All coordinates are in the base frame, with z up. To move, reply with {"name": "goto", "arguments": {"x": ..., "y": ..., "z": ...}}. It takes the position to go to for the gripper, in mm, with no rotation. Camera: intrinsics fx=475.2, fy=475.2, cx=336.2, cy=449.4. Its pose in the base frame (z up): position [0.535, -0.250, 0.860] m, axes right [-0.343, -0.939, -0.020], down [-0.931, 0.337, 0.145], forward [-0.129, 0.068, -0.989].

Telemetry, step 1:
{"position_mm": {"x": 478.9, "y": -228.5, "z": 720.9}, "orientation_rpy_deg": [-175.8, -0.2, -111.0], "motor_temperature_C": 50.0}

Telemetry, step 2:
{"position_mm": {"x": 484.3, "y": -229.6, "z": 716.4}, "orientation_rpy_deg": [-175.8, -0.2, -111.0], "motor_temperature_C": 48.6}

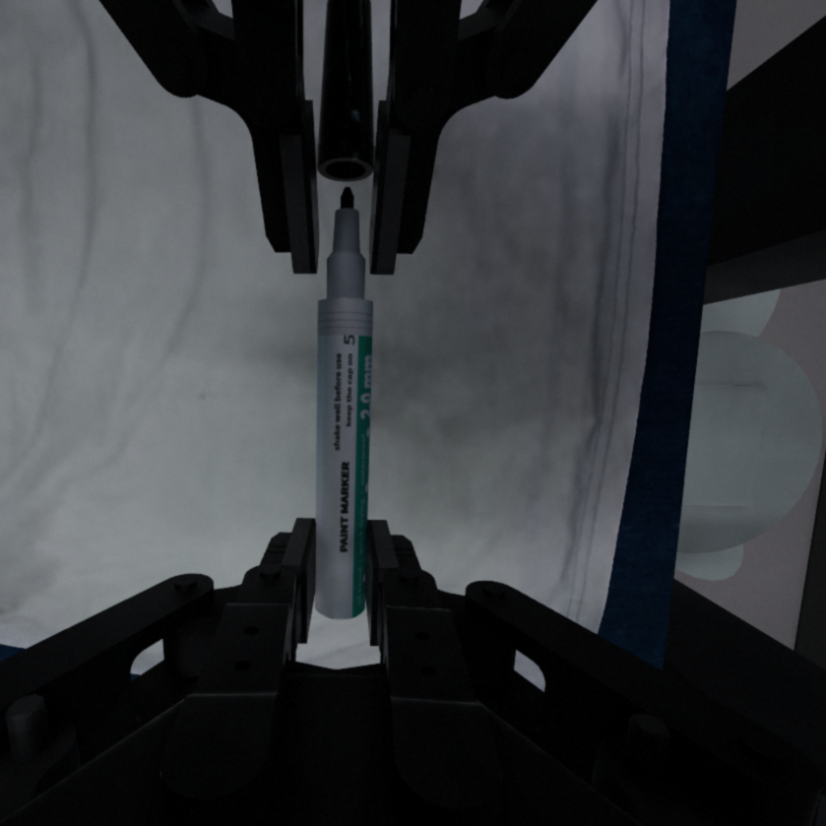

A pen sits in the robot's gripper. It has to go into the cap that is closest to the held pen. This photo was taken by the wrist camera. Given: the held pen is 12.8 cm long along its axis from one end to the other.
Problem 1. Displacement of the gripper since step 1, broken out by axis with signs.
{"x": 5.4, "y": -1.1, "z": -4.5}
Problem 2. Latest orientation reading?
[-175.8, -0.2, -111.0]
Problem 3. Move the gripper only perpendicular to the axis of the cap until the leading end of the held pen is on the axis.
{"name": "goto", "arguments": {"x": 484.5, "y": -229.0, "z": 714.7}}
